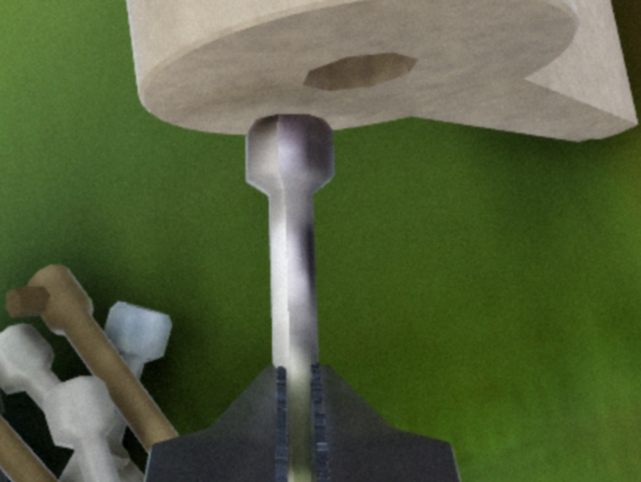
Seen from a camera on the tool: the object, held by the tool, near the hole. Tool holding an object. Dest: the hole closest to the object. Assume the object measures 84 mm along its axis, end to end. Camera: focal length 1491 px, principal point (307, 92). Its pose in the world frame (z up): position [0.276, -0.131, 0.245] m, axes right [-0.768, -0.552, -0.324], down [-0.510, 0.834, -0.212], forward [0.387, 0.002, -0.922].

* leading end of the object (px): (288, 122)
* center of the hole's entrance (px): (359, 72)
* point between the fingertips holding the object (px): (297, 374)
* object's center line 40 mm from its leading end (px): (298, 455)
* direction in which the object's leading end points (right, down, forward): [-0.03, -0.96, 0.27]
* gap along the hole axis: 5.6 mm
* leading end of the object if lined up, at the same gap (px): (367, 114)
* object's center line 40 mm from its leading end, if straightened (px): (339, 451)
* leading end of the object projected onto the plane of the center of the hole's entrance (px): (281, 79)

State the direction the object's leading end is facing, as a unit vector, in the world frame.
[0.62, -0.78, -0.03]

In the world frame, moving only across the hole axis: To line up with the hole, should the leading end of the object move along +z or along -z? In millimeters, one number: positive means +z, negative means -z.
-5.1

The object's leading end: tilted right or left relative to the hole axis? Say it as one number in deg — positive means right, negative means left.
7

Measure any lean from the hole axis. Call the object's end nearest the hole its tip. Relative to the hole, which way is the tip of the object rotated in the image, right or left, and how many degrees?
Right, 7 degrees

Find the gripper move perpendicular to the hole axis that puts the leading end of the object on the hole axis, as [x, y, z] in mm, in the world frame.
[-6.2, -6.2, -5.1]

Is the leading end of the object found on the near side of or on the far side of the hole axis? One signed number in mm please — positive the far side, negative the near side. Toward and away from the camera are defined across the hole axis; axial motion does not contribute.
-2.5

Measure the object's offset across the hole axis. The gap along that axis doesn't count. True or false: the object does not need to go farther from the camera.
False

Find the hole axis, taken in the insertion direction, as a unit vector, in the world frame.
[0.71, -0.71, 0.00]
